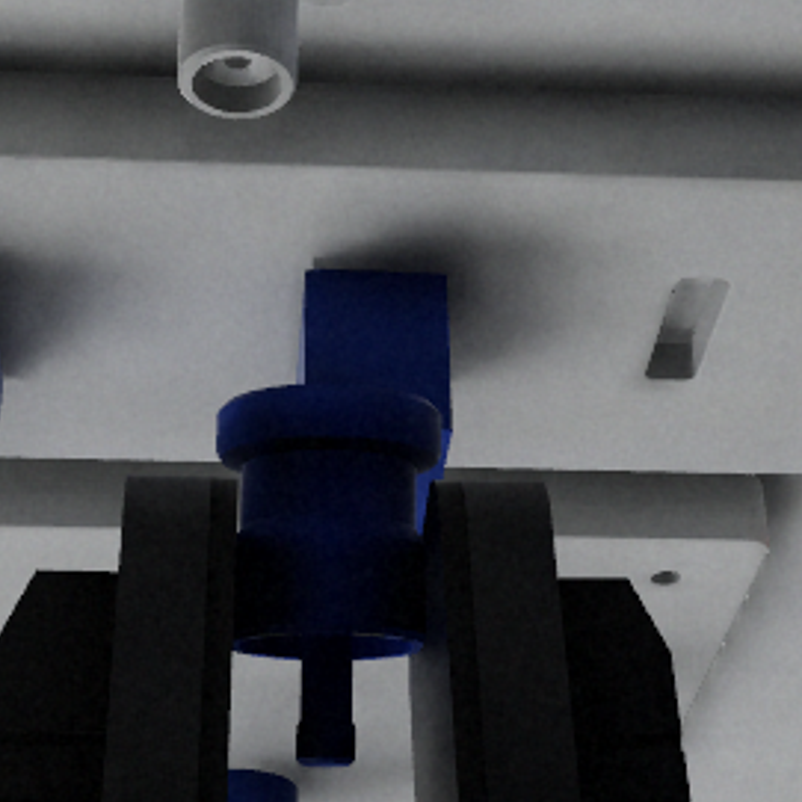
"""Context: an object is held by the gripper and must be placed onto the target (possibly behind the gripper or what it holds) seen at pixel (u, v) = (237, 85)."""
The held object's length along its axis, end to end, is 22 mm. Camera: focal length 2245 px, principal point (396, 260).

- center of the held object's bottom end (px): (329, 410)
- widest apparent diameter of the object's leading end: 224 px
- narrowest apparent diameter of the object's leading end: 55 px
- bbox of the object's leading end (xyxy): [217, 381, 441, 436]
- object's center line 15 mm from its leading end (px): (326, 643)
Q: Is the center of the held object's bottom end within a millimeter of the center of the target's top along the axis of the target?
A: no
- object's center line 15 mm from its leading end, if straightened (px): (329, 625)
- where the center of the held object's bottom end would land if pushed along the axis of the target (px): (329, 113)
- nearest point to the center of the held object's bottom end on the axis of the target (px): (229, 385)
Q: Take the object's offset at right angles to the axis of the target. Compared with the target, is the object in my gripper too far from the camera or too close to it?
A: It's too far from the camera.
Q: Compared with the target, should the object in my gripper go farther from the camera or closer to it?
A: It should go closer to the camera.
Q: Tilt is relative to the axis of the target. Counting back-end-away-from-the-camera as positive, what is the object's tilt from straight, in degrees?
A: 15 degrees
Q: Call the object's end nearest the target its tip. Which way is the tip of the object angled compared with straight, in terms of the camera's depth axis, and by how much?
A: Toward the camera, 15°
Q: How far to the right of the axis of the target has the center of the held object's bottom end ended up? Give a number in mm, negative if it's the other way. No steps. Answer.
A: 6
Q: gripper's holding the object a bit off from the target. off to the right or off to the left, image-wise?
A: to the right
